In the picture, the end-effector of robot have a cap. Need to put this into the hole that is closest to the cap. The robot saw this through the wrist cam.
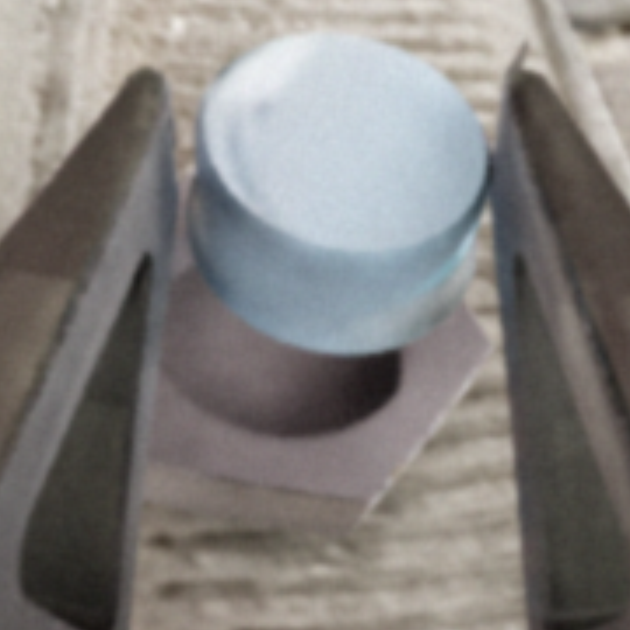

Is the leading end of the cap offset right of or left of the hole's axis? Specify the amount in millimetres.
Right, 3.7 mm
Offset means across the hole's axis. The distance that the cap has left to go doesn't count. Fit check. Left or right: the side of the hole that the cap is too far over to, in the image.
Right
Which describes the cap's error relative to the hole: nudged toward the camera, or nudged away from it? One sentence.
It's nudged away from the camera.
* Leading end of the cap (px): (331, 230)
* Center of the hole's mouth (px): (280, 317)
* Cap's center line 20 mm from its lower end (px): (358, 135)
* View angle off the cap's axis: 32°
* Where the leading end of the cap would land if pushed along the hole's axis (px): (314, 298)
